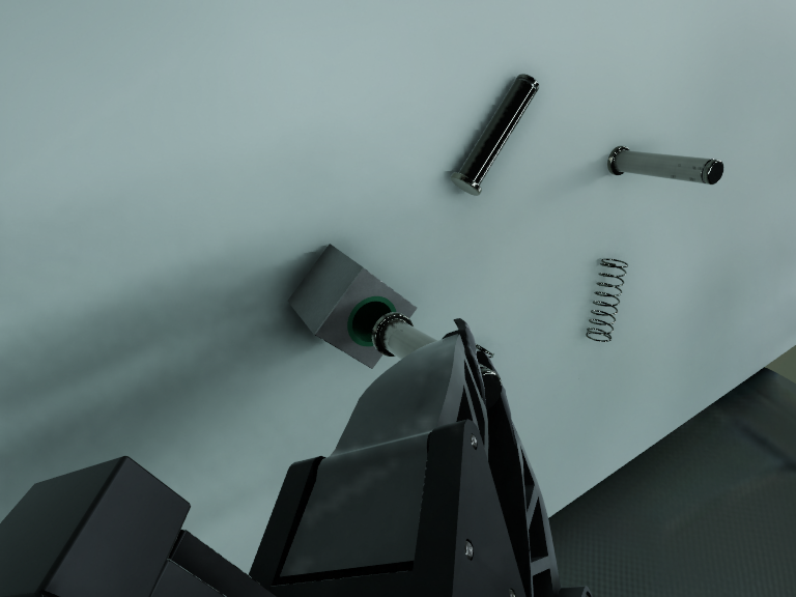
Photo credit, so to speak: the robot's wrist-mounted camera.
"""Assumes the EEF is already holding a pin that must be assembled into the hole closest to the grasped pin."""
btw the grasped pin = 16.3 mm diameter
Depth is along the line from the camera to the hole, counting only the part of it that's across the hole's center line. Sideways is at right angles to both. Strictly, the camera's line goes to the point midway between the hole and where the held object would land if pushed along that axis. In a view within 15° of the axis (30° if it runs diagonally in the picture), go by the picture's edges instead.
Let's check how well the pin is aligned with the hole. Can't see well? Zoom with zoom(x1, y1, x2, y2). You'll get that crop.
zoom(320, 280, 430, 390)
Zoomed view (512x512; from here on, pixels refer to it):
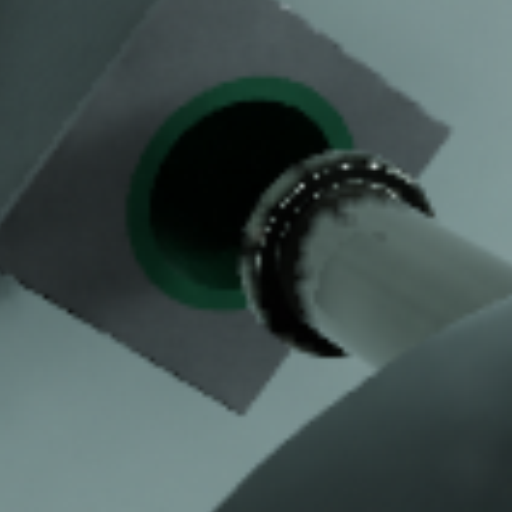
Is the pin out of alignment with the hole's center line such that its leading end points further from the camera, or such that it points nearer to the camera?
Further
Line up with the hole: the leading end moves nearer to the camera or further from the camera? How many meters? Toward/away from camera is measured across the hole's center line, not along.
0.0038 m further
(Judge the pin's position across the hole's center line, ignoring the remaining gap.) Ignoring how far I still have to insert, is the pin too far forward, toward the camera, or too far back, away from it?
It's too far forward.
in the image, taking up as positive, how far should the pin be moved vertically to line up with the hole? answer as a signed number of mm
-1.5 mm
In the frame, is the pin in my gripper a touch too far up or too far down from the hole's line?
up
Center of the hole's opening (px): (244, 195)
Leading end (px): (332, 249)
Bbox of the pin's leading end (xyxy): [236, 148, 424, 348]
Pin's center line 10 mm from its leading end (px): (389, 285)
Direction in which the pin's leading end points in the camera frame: [-0.44, -0.21, 0.88]
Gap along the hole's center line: 0.0205 m
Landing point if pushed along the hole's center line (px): (229, 157)
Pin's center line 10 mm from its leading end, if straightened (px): (390, 300)
